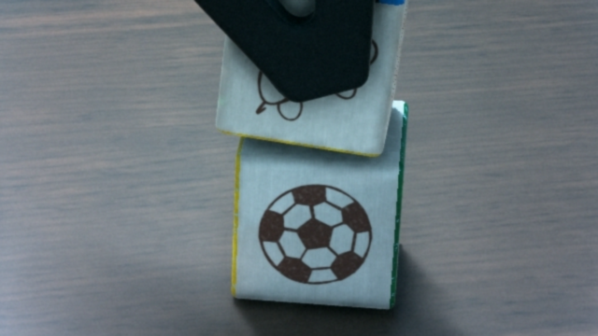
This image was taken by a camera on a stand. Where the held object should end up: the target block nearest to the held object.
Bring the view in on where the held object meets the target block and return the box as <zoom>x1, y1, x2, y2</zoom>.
<zoom>180, 0, 500, 320</zoom>
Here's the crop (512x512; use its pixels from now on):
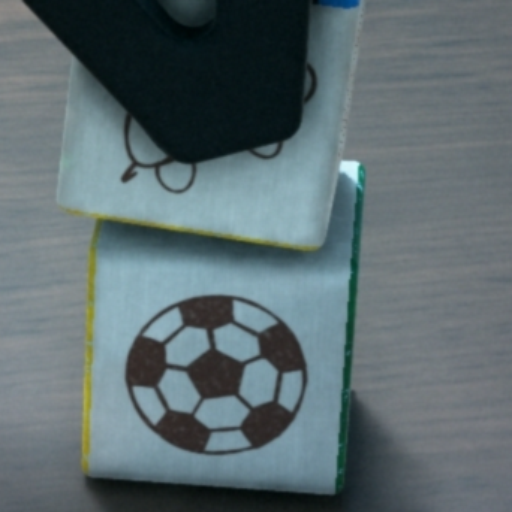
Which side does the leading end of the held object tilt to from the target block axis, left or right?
left
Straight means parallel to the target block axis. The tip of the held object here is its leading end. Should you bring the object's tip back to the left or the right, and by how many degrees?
The right, 4.3°
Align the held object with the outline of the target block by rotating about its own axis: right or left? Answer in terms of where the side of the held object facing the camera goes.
right
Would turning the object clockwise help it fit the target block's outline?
No.
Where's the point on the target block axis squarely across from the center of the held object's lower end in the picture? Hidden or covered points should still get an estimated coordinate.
(232,178)
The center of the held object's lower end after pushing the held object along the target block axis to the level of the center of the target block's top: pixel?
(201,204)
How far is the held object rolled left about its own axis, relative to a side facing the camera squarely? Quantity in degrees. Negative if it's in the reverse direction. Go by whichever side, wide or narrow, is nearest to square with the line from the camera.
3.7
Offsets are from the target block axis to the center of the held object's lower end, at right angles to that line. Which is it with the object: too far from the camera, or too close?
Too close to the camera, 1.6 mm.
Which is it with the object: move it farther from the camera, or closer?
Move it farther from the camera, 1.6 mm.
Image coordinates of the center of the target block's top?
(231,200)
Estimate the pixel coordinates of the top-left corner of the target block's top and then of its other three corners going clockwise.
(112,140), (367,157), (359,264), (87,245)
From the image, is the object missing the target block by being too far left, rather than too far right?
Yes
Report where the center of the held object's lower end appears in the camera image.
(202,182)
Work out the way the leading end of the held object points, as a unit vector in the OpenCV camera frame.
[-0.12, 0.90, 0.43]
